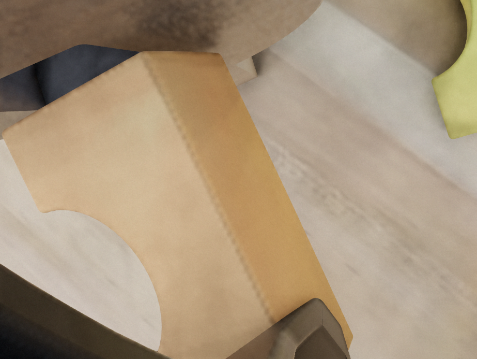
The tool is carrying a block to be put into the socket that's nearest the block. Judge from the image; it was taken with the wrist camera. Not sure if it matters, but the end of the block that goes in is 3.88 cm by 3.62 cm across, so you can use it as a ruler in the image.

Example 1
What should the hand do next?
Swing the block's rear end 7.3° left, pivoting on its leading end. Roll it 2.4° clockwise, as seen from its rear end. Move the block 11.1 mm left and 1.2 mm to the near side. Then guide it straight in.
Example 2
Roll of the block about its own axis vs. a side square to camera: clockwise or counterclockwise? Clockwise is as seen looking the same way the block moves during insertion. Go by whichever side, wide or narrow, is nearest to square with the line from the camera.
Counterclockwise
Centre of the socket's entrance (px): (60, 83)
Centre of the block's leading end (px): (116, 85)
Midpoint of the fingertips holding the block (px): (247, 336)
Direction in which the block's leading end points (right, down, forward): [-0.42, -0.91, -0.06]
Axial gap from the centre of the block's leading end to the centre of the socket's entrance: 3.3 mm
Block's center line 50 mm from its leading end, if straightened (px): (186, 300)
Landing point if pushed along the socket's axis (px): (112, 71)
